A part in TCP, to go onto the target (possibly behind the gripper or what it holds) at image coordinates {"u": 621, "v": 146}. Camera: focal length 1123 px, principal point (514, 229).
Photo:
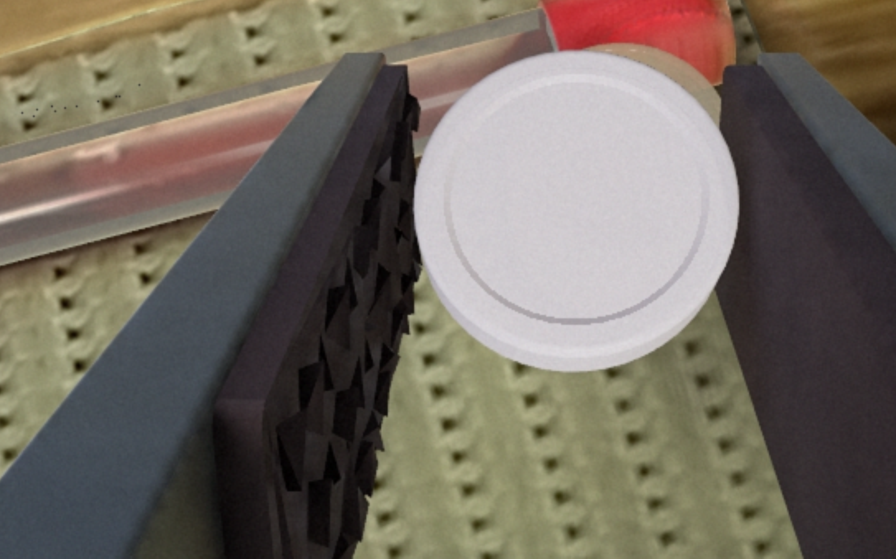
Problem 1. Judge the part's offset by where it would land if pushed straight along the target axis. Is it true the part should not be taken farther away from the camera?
No
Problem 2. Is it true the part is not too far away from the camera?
Yes
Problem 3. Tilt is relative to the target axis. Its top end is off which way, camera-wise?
Away from the camera.
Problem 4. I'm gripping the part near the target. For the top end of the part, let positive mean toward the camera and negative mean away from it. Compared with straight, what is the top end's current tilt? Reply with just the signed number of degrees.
-2
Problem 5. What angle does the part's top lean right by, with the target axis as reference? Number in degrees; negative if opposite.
-2
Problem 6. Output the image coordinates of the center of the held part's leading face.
(573, 219)
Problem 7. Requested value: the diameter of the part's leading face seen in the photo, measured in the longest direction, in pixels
310
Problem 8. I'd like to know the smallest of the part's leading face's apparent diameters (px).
293
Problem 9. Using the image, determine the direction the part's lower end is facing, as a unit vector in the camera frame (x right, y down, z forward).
[0.02, 0.29, 0.96]
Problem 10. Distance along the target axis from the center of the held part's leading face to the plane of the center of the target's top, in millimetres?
16.8 mm
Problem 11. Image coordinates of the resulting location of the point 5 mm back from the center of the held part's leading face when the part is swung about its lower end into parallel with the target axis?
(576, 200)
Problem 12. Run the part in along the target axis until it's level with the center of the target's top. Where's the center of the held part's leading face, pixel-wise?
(565, 269)
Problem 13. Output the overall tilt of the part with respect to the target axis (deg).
2
